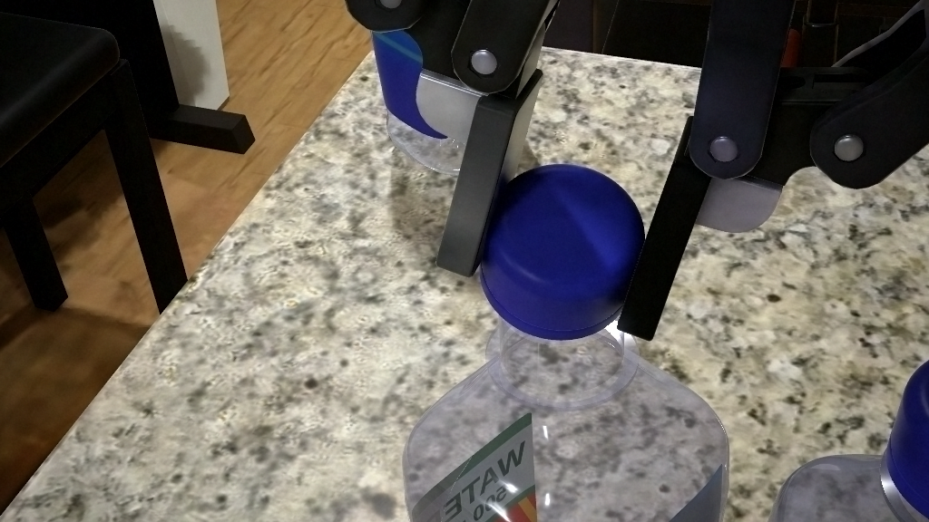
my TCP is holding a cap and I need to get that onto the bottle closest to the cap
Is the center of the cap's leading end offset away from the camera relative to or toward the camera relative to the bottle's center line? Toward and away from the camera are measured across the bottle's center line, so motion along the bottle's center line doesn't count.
away

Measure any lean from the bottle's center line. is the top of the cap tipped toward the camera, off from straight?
yes

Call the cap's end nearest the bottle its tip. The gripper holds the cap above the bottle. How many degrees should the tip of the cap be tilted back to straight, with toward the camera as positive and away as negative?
+18°

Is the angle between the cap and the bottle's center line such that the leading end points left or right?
left

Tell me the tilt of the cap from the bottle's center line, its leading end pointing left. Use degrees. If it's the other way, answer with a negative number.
+8
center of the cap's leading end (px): x=555, y=272
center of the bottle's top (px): x=561, y=301
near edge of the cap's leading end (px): x=552, y=341
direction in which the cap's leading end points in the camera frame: [-0.07, 0.52, 0.85]
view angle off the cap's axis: 32°
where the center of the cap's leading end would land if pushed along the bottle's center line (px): x=556, y=298
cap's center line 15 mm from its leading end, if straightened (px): x=555, y=213
